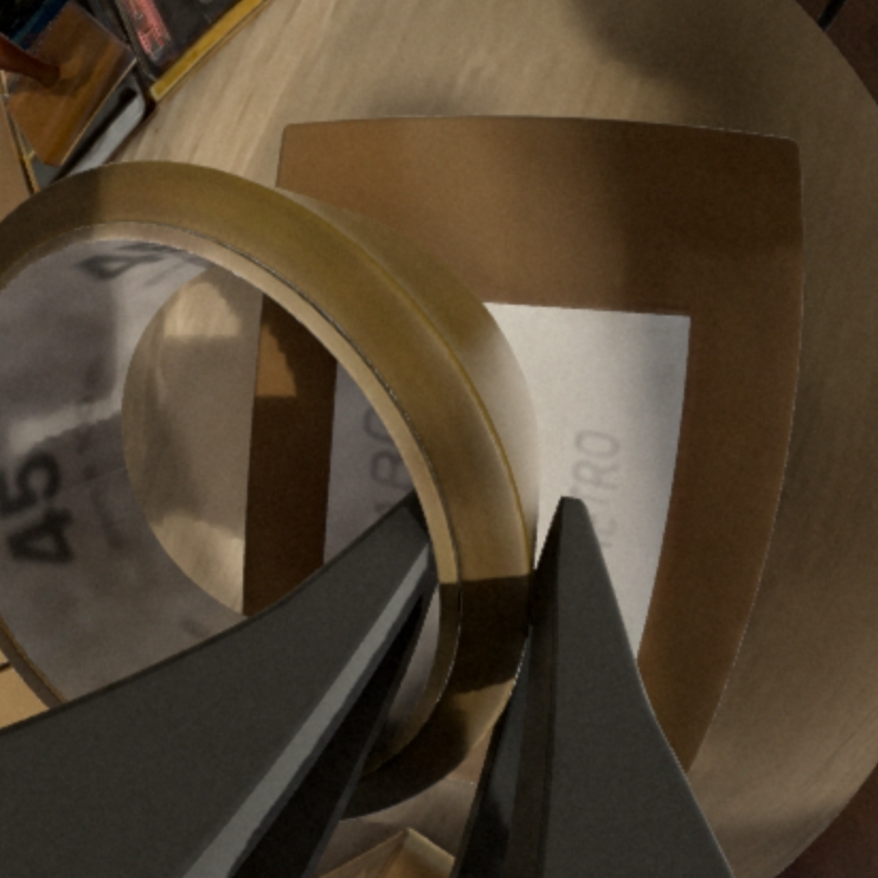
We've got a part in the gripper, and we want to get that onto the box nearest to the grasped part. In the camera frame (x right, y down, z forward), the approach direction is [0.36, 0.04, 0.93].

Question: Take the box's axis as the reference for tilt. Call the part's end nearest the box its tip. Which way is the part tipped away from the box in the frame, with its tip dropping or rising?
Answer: rising

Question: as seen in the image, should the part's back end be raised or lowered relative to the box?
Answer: it should be raised.

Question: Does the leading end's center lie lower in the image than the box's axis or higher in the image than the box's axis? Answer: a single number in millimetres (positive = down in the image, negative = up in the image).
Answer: -8.5

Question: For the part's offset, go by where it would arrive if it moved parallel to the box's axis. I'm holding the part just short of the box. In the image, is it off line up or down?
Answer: up

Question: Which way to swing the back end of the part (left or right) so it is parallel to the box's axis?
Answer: left
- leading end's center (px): [280, 460]
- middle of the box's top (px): [491, 501]
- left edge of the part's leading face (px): [94, 440]
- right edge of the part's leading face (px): [541, 471]
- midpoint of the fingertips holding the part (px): [503, 515]
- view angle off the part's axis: 31 deg
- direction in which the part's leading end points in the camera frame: [0.27, -0.06, 0.96]
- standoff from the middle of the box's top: 15.5 mm
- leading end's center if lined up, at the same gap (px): [473, 525]
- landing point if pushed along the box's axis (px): [318, 446]
